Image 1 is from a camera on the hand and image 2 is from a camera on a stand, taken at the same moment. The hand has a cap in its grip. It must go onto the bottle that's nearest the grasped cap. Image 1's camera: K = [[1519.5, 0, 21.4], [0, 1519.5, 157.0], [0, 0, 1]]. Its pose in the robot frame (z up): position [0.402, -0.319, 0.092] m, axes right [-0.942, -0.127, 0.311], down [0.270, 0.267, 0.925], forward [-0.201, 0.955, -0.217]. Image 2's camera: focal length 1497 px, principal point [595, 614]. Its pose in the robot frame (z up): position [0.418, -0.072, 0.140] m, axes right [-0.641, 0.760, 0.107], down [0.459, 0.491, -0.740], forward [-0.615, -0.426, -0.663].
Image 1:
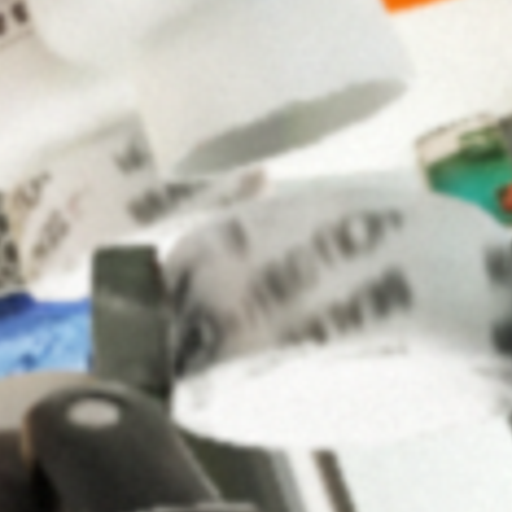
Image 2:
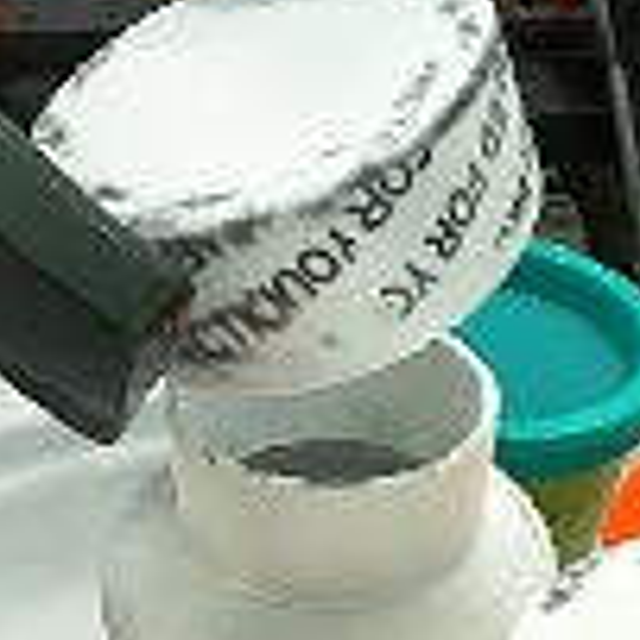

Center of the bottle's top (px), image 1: [288, 132]
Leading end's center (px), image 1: [332, 251]
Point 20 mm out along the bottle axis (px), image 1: [351, 299]
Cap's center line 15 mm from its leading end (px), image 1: [344, 381]
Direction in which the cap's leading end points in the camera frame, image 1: [0.00, -0.91, 0.42]
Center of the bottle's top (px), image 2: [332, 390]
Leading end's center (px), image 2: [333, 253]
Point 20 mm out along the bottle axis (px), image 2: [330, 191]
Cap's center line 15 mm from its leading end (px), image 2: [263, 102]
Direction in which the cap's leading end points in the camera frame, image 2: [0.24, 0.62, 0.75]
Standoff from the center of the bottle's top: 14.2 mm
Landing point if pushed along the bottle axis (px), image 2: [334, 390]
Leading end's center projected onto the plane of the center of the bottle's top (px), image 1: [287, 132]
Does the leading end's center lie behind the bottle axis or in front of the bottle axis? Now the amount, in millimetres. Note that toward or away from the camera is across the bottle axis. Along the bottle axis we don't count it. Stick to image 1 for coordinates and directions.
Behind, 0.2 mm
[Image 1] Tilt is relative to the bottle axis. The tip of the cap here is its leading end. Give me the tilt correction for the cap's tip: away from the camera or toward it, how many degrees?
Toward the camera, 16°
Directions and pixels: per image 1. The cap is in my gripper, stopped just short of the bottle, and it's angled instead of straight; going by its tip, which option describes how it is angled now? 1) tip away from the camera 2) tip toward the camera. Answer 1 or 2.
1
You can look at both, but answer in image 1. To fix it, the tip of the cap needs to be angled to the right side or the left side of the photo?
It needs to be angled to the left side.
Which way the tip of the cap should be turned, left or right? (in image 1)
It should be turned to the left.
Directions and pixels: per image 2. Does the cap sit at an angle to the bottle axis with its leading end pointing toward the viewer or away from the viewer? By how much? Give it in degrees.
Away, 6°
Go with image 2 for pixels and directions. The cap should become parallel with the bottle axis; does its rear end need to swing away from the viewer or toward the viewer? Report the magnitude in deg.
Away, 6°
